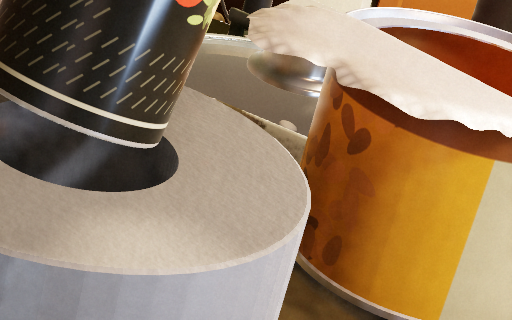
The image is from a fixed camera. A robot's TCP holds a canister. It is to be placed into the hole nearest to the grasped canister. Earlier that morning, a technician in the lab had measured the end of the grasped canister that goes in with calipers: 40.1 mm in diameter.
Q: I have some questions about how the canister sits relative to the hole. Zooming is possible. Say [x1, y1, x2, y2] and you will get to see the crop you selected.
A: [0, 0, 280, 280]
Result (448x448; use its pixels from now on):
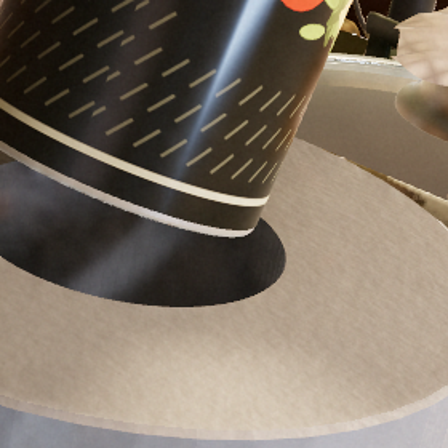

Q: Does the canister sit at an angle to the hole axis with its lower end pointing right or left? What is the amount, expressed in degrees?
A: Left, 11 degrees

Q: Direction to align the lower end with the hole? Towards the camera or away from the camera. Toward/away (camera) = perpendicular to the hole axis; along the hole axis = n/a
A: Towards

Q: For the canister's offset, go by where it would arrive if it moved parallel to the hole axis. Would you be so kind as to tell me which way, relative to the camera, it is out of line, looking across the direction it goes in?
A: Away from the camera

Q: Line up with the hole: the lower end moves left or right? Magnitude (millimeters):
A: Right, 3.5 mm

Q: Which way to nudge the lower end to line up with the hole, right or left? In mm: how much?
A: Right, 3.5 mm

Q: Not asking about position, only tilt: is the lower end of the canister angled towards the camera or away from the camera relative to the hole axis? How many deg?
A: Towards, 12 degrees
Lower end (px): [108, 170]
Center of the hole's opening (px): [126, 226]
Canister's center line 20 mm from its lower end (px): [170, 25]
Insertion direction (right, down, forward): [-0.24, 0.88, 0.40]
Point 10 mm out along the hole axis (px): [140, 155]
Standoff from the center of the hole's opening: 6.6 mm
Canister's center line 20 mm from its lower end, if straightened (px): [137, 22]
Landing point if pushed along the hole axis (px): [99, 217]
